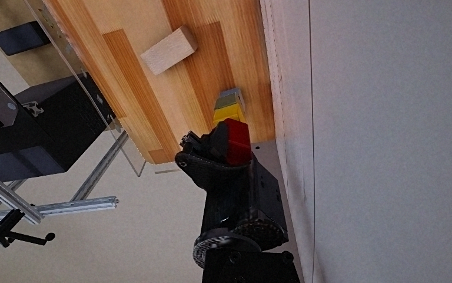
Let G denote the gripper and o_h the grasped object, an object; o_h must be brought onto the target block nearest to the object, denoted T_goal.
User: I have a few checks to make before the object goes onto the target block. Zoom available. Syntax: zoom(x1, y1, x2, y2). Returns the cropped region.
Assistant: zoom(190, 80, 290, 180)
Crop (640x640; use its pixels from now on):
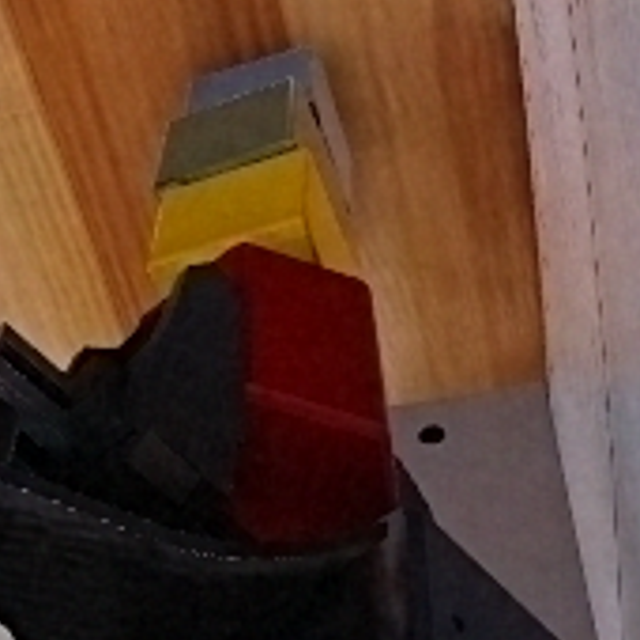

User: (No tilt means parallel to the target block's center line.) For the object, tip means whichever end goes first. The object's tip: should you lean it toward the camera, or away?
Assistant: toward

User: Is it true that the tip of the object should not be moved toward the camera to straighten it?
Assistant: No

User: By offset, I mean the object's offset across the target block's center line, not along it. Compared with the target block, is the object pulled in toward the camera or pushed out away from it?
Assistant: Pulled in

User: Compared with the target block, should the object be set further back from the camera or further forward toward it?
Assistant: Further back

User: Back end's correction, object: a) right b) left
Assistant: b

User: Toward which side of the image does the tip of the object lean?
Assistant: Left
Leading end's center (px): (263, 352)
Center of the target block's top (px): (253, 313)
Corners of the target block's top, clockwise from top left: (144, 271), (307, 222), (359, 353), (205, 396)
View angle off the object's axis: 33°
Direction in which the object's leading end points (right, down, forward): [0.01, -0.57, 0.82]
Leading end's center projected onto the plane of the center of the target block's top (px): (267, 294)
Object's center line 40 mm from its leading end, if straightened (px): (252, 515)
